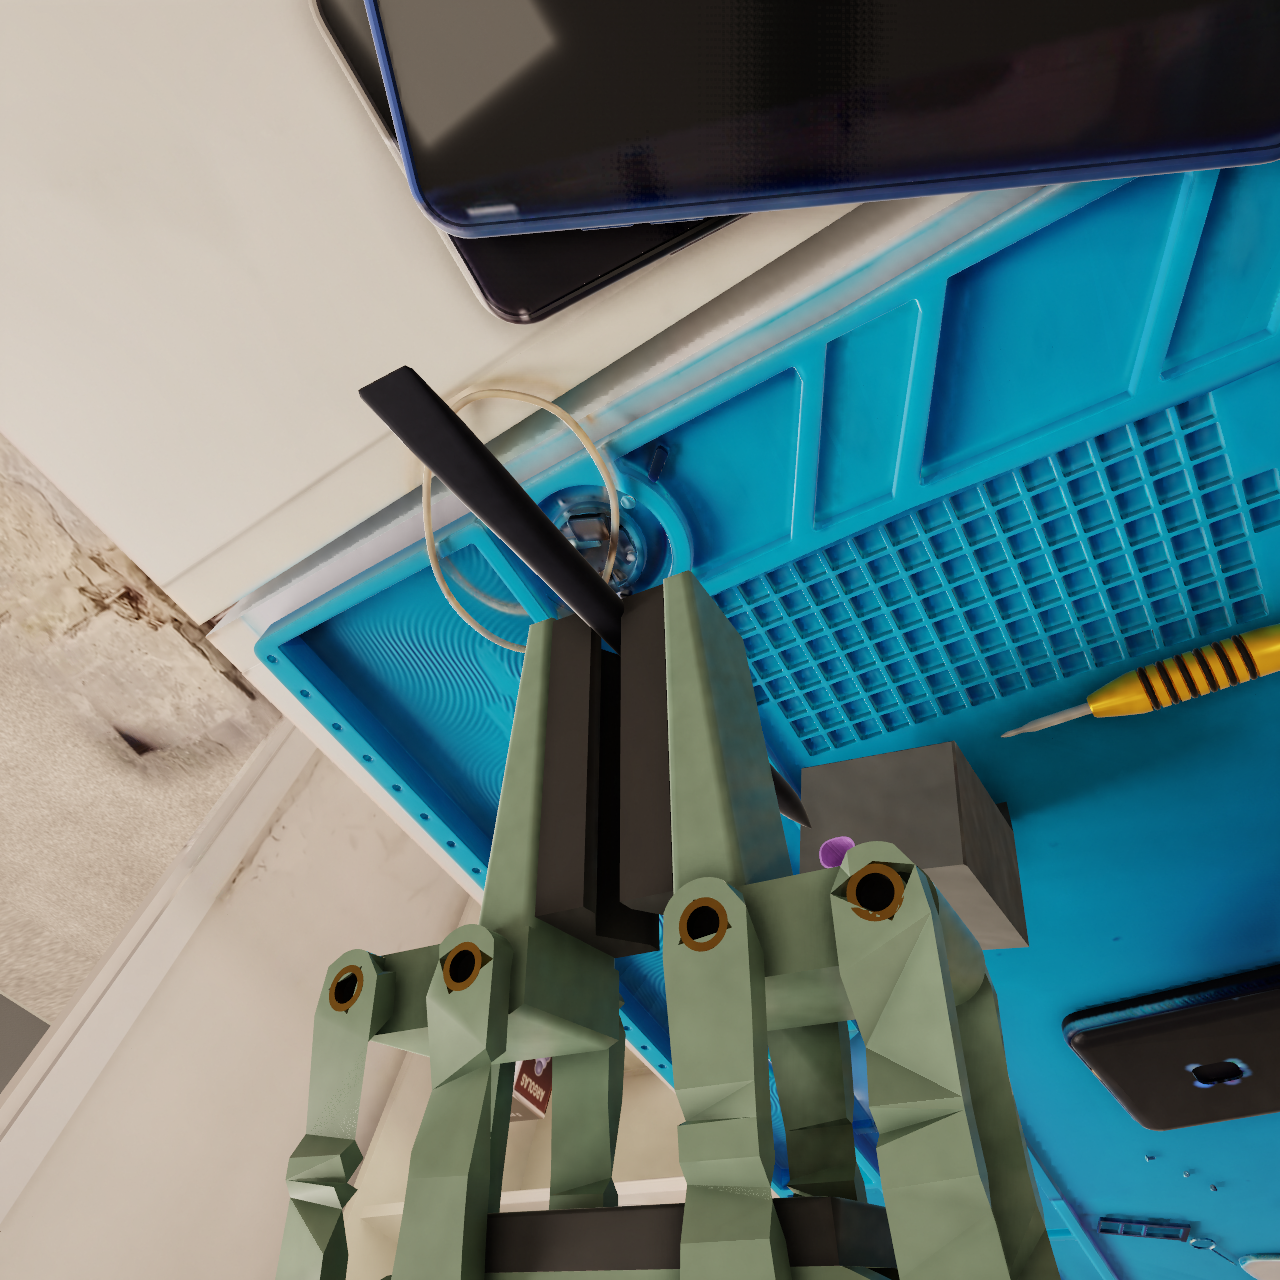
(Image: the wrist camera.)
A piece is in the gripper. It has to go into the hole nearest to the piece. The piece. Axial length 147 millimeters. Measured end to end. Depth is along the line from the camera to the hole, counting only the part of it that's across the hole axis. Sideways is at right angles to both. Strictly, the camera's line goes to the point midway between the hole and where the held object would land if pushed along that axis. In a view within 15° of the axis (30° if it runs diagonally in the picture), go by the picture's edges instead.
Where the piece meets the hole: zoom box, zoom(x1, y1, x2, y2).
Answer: zoom(740, 770, 900, 930)
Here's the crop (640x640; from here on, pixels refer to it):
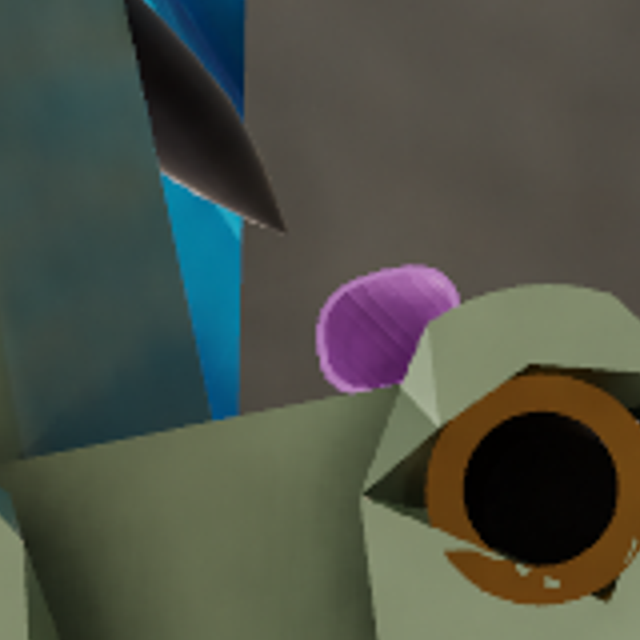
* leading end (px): (283, 230)
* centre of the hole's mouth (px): (388, 329)
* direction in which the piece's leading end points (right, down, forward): [0.48, 0.51, 0.71]
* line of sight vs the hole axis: 32.6 degrees
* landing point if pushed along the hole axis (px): (412, 361)
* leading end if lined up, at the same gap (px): (259, 197)
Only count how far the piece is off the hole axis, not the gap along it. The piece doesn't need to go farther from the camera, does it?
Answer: Yes, it does.
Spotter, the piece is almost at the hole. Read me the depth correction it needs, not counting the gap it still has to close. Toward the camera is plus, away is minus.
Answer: -2.8 mm
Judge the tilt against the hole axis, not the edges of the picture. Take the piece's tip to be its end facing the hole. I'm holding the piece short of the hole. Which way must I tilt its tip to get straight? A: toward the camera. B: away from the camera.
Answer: A
